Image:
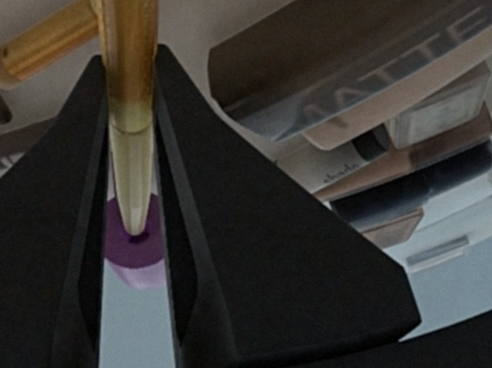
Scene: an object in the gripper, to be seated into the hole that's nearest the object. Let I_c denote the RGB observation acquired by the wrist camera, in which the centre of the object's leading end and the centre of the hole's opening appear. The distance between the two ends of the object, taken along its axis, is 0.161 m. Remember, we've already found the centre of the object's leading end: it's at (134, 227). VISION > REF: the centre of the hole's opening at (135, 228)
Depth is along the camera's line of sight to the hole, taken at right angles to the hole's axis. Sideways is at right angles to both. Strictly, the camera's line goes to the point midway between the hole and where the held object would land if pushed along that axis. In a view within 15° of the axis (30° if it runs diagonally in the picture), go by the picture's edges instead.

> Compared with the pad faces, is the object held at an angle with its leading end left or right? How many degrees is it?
Right, 2°
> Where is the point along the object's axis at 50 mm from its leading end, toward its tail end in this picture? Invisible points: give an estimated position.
(130, 169)
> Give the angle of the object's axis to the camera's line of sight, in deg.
20°
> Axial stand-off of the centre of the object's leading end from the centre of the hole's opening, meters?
0.0018 m
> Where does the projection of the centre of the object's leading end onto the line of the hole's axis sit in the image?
(134, 227)
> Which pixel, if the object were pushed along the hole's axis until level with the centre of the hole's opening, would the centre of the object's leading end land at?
(135, 228)
